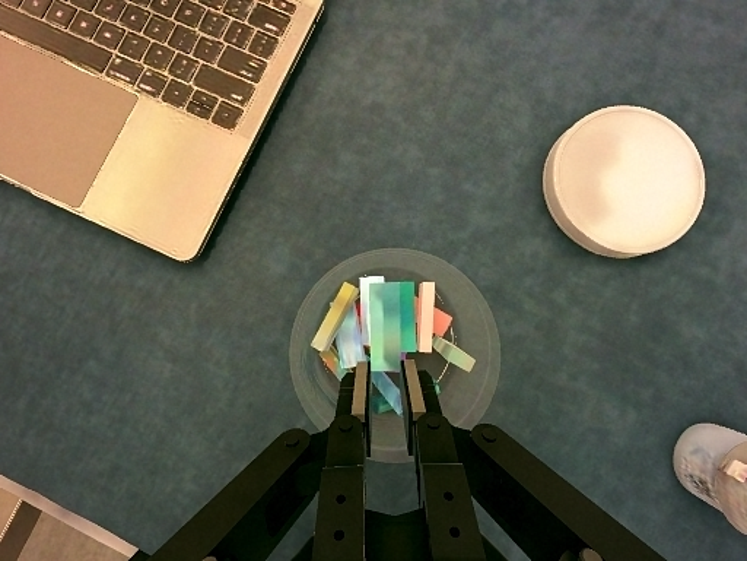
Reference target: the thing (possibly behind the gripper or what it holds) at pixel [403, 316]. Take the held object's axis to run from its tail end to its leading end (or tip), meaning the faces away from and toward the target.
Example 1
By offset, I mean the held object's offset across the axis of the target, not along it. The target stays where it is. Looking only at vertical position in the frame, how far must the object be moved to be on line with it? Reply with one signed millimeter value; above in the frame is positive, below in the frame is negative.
+3 mm

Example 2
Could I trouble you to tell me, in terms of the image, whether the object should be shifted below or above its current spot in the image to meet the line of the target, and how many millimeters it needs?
Above, 3 mm

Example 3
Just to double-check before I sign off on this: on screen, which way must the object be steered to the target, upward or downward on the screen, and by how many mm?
Upward, 3 mm

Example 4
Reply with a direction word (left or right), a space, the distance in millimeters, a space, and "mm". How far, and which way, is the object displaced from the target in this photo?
left 12 mm
